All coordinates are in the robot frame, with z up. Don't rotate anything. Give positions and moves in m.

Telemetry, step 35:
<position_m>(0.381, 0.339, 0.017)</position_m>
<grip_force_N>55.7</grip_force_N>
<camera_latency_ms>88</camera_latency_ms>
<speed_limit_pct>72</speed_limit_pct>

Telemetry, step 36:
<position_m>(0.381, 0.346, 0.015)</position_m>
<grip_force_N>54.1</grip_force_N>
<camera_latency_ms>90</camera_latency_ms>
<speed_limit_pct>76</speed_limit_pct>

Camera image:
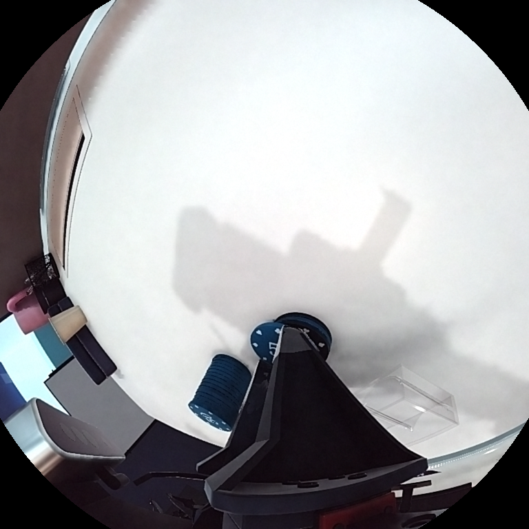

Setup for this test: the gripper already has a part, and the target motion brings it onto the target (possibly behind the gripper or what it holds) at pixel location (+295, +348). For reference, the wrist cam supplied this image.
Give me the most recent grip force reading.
54.1 N
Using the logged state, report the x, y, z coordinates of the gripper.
(0.381, 0.346, 0.015)
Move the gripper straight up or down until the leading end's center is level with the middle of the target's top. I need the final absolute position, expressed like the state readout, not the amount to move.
(0.381, 0.346, 0.011)
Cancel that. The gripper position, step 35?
(0.381, 0.339, 0.017)
